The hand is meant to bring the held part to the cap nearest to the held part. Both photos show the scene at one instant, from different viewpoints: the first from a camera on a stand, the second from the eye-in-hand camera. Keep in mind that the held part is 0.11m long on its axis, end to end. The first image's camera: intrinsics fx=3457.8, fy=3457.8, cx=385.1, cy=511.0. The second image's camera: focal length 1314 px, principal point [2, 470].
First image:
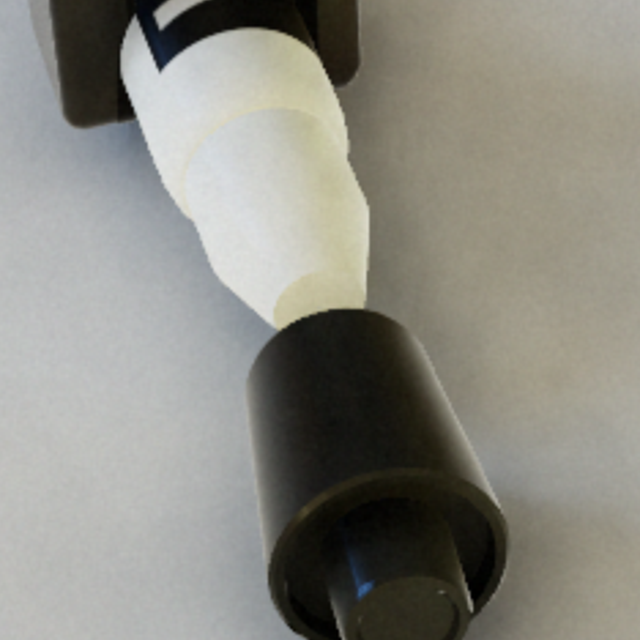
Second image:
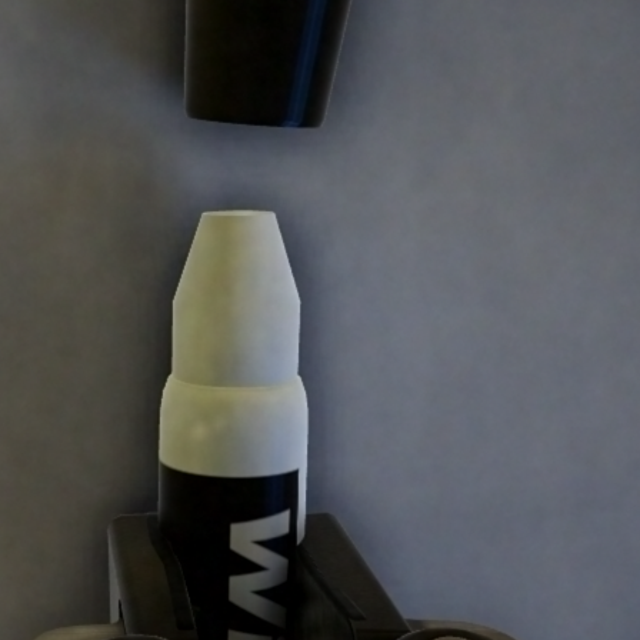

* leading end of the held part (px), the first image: [319, 307]
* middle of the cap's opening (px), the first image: [336, 383]
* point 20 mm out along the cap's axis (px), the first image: [295, 242]
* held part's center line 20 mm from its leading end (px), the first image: [260, 165]
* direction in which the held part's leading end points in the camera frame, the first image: [0.27, 0.67, -0.69]
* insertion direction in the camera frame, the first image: [0.19, 0.63, -0.75]
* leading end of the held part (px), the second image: [238, 213]
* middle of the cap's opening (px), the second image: [253, 118]
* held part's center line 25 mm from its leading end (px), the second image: [232, 428]
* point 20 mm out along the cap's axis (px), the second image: [231, 297]
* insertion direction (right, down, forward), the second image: [0.07, -0.94, -0.32]
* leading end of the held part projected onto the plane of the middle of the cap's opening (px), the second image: [249, 118]
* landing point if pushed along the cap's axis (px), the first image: [341, 382]
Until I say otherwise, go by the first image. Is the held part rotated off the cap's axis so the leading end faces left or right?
right
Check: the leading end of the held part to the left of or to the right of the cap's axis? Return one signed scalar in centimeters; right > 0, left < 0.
0.04
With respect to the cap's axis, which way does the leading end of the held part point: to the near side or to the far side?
far side
